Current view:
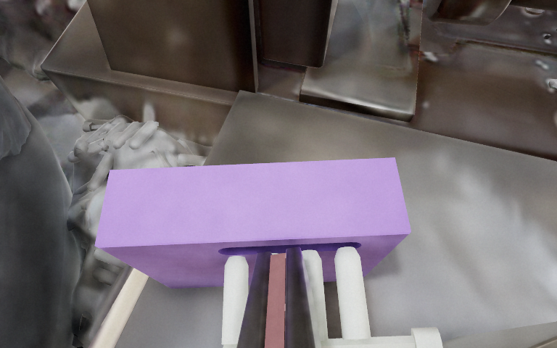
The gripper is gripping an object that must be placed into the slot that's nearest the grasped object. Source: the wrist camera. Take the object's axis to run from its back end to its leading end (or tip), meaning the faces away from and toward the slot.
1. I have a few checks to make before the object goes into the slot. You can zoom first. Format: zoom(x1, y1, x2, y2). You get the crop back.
zoom(150, 58, 440, 348)
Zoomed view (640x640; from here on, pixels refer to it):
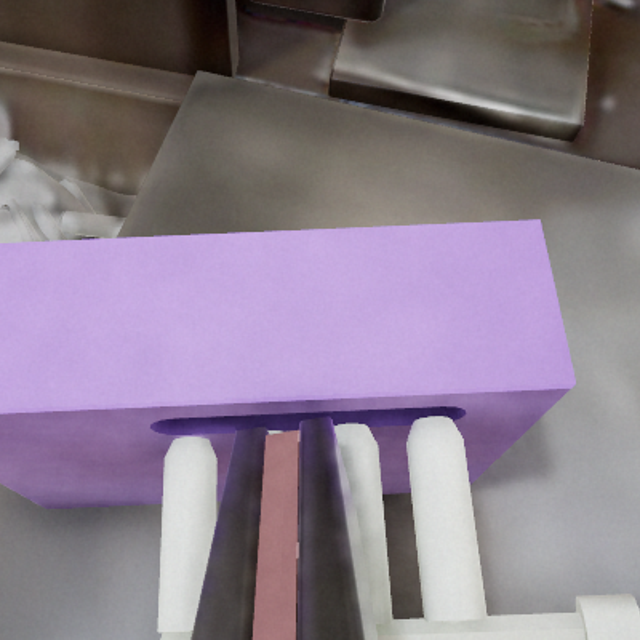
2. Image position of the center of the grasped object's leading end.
(308, 431)
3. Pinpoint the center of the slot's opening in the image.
(308, 421)
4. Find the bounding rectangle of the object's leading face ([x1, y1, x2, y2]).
[162, 413, 456, 447]
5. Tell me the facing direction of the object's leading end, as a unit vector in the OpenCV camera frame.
[-0.03, -0.89, 0.45]
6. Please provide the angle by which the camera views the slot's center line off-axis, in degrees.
75
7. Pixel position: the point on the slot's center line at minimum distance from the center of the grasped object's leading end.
(308, 425)
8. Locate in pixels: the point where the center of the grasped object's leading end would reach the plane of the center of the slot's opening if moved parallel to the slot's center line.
(308, 427)
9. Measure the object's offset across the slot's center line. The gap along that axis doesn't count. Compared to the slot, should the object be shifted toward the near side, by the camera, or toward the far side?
Toward the near side, 3.7 mm.
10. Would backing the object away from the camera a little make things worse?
Yes
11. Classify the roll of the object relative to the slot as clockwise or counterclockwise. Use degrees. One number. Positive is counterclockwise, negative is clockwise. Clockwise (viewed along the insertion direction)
+11
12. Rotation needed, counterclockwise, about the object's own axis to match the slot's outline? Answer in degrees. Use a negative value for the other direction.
-11
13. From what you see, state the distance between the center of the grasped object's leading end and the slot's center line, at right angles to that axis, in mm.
3.7
